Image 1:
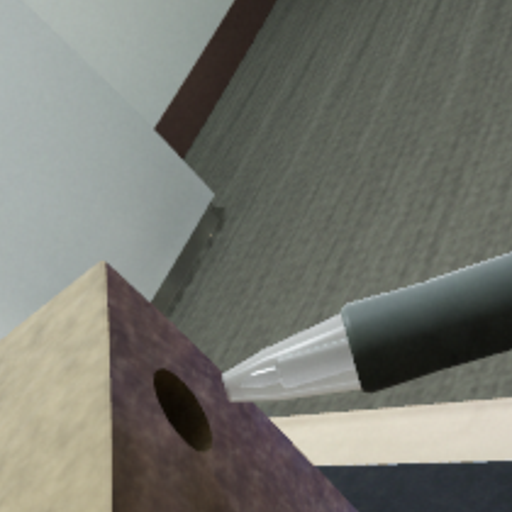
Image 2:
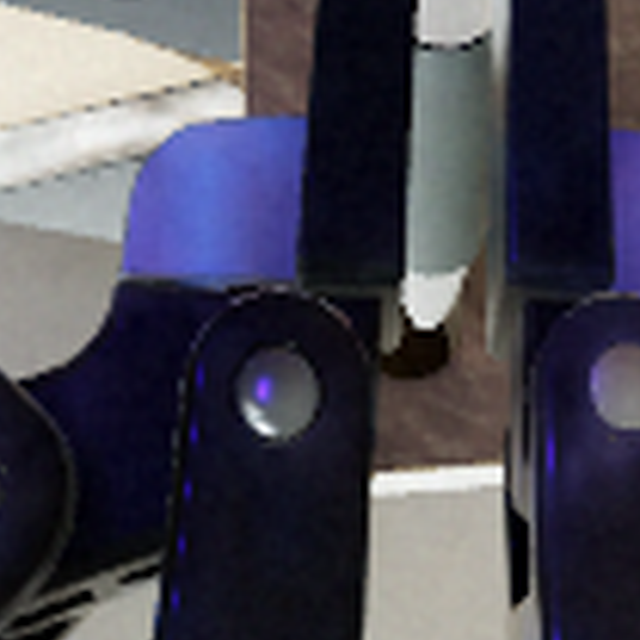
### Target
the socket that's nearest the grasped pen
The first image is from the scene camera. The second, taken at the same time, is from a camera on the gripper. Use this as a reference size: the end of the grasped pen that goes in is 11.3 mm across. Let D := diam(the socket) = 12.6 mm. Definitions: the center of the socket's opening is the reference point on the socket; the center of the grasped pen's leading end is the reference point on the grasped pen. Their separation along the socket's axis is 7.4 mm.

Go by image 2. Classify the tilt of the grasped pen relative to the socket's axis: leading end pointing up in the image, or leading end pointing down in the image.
Down
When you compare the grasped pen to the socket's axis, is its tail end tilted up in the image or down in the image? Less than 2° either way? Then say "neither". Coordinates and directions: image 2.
Up
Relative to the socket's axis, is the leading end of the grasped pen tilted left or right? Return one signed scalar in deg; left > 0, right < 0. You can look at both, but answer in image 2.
0
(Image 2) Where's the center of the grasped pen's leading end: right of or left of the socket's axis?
Right
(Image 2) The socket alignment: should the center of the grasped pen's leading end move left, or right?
Left
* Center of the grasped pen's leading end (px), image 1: (226, 387)
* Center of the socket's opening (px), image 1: (183, 410)
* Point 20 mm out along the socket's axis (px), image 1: (303, 328)
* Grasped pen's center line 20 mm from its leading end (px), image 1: (373, 344)
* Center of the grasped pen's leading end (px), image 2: (426, 312)
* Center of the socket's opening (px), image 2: (409, 319)
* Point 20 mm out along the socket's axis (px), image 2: (415, 294)
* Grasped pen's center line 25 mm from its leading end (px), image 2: (435, 188)
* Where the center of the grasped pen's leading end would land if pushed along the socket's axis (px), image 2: (423, 321)
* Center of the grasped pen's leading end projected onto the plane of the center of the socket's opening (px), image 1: (182, 416)
